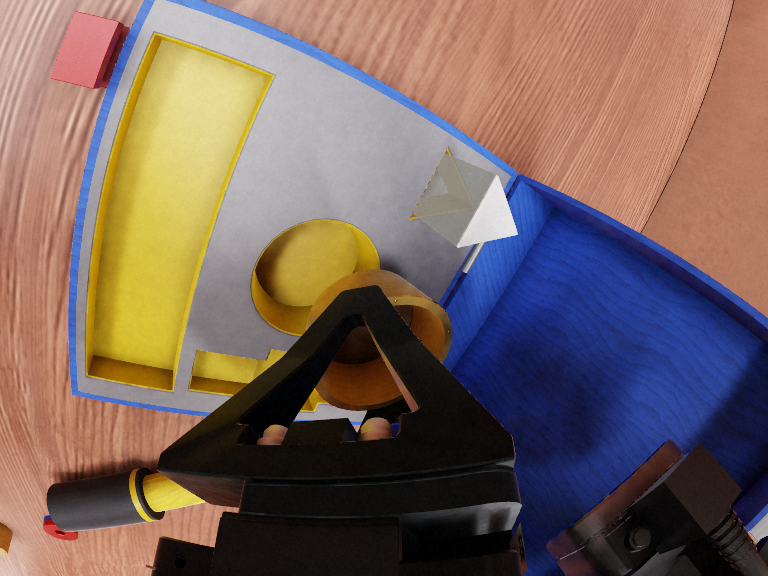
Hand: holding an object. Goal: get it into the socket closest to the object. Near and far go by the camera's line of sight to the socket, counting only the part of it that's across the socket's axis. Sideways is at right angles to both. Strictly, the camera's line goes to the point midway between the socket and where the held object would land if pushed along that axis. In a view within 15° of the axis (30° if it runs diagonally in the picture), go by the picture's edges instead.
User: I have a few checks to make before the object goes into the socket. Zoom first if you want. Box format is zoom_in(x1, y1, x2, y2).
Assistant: zoom_in(180, 130, 450, 400)
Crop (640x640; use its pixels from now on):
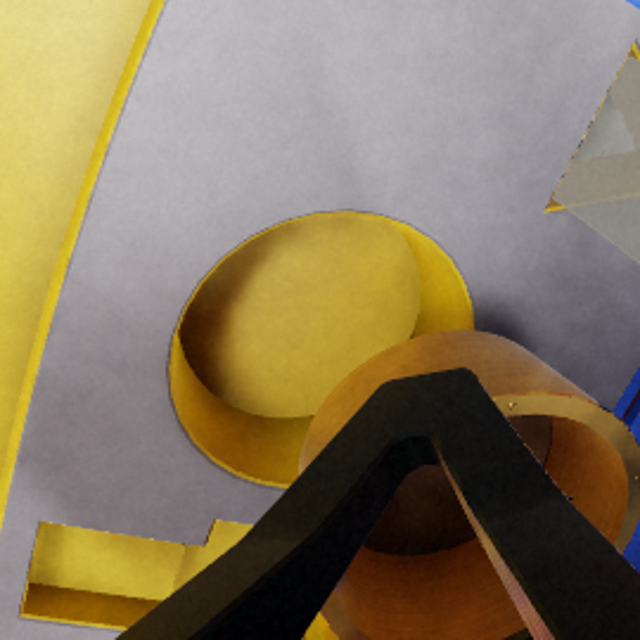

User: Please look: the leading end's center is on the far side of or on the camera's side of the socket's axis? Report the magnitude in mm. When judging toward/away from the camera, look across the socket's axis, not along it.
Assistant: Far side, 16.1 mm
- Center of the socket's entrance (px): [328, 362]
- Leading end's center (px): [433, 450]
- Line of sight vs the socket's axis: 34°
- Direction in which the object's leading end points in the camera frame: [-0.38, -0.52, 0.76]
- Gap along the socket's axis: 17.6 mm
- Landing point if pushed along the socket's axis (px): [401, 399]
